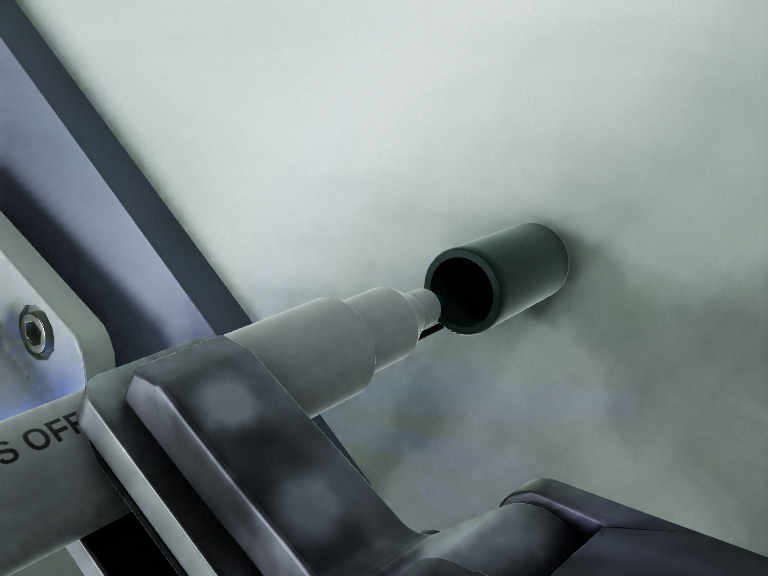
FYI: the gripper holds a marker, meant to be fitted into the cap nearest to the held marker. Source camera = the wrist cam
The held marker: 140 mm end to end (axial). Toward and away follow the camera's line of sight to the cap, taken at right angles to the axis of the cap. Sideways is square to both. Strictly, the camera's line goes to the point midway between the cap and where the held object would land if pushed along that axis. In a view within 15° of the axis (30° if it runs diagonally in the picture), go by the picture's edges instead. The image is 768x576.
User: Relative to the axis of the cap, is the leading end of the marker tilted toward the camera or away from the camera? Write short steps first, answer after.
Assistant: If it were straight, the marker would be seen about 35° from end-on
It's seen about 39° from end-on
Its rear end leans 39 - 35 = 4° away from the camera, so its leading end points toward the camera
=> Toward

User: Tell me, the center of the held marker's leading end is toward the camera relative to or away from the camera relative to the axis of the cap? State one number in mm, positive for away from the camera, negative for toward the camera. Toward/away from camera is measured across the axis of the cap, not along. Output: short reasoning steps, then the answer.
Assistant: Leading end at (438, 300), cap at (461, 292)
Gap along the axis ≈ 2.2 mm
Pushed straight in, it lands at (444, 297)
Its miss has a component of 17.5 px away from the camera
Scale that way ≈ 4.26 px/mm
Offset = 17.5 / 4.26 = 4.1 mm
=> 4.1

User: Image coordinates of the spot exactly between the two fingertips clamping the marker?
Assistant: (128, 415)

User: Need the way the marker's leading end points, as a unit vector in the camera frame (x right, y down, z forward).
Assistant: [0.63, -0.25, 0.74]

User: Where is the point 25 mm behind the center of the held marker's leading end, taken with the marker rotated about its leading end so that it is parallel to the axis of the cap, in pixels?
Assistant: (362, 334)
